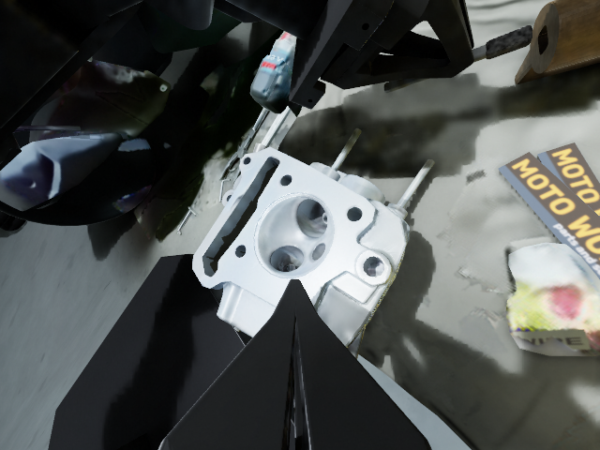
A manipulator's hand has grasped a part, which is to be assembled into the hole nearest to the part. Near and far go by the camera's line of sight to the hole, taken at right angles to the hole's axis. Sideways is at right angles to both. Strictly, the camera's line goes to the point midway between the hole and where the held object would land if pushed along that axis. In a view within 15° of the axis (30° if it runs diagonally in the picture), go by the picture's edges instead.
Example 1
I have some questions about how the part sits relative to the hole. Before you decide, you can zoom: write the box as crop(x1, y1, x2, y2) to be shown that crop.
crop(450, 0, 560, 110)
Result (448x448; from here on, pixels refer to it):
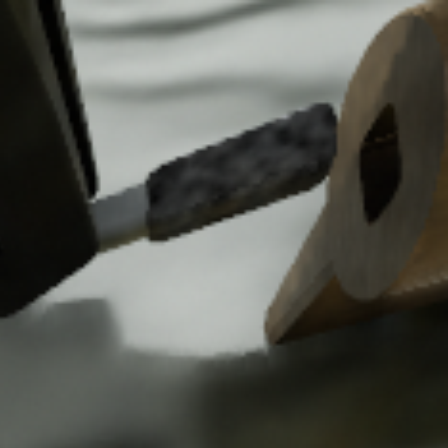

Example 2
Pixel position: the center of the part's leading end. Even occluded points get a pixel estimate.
(334, 139)

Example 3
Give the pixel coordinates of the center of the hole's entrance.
(379, 165)

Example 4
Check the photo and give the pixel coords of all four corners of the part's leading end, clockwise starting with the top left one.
(338, 91), (339, 157), (330, 186), (328, 122)

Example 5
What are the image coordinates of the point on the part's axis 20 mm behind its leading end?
(143, 210)

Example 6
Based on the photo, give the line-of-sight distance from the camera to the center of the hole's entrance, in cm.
21.2 cm

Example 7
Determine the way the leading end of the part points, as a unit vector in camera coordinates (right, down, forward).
[0.79, -0.02, -0.61]

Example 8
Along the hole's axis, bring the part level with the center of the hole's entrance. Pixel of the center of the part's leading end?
(392, 119)

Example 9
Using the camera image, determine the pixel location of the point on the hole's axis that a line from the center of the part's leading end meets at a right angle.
(323, 184)

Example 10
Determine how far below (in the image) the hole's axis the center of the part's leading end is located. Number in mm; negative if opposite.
-5

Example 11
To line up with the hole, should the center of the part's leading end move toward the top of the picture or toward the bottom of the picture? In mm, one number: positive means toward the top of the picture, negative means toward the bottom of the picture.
-5

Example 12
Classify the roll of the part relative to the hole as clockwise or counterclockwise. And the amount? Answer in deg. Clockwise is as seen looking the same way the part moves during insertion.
Clockwise, 1°

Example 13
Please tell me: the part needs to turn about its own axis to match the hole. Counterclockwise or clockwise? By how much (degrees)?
Counterclockwise, 1°

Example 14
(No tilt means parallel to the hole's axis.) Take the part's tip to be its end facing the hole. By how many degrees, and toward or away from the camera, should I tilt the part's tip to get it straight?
11 degrees, away from the camera.

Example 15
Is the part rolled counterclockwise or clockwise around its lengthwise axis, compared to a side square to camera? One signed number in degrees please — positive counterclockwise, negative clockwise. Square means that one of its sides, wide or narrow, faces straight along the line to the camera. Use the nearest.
28

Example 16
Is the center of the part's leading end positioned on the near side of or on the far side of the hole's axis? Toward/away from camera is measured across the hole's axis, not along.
Near side

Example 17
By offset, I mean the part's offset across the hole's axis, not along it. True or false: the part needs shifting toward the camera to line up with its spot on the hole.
False

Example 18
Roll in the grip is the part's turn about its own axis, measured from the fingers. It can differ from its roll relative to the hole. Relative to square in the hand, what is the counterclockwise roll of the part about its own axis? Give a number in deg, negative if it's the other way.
-14
